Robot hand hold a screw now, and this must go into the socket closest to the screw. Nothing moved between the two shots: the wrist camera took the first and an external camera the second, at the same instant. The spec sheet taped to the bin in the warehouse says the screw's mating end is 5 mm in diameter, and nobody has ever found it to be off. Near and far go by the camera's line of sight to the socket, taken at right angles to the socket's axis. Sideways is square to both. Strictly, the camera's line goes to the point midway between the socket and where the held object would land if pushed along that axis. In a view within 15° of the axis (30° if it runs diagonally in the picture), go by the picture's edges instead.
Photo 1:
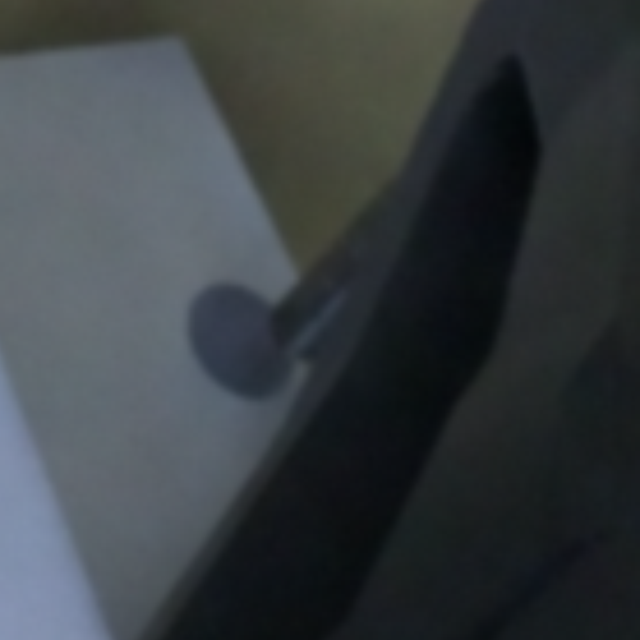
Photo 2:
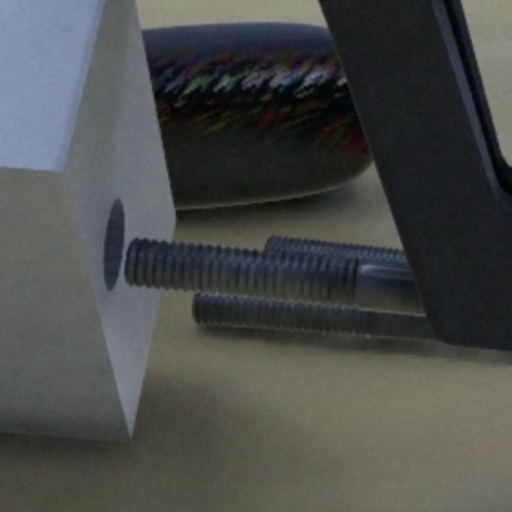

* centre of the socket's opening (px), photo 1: [241, 340]
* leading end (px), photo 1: [294, 335]
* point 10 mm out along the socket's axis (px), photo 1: [314, 261]
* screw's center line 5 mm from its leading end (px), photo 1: [330, 294]
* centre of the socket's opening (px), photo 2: [114, 244]
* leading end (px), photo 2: [128, 261]
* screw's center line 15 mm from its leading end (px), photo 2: [281, 276]
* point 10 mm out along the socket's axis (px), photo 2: [214, 252]
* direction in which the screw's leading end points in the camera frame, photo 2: [-1.00, -0.10, 0.01]
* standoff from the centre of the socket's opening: 2 mm
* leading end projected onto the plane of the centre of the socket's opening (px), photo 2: [106, 259]
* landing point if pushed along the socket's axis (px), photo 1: [278, 351]

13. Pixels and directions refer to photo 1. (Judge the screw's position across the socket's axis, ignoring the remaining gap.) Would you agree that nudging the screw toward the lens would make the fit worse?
No

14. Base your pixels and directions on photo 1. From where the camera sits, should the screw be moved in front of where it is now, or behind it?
in front

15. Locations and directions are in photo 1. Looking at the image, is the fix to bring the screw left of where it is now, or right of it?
The fix is to bring it left.

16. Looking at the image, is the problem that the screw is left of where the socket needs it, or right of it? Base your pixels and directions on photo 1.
It's right of it.

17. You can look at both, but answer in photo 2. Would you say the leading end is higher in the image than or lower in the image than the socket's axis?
lower

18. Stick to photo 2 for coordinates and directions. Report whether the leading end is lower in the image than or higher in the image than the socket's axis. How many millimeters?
lower, 2 mm
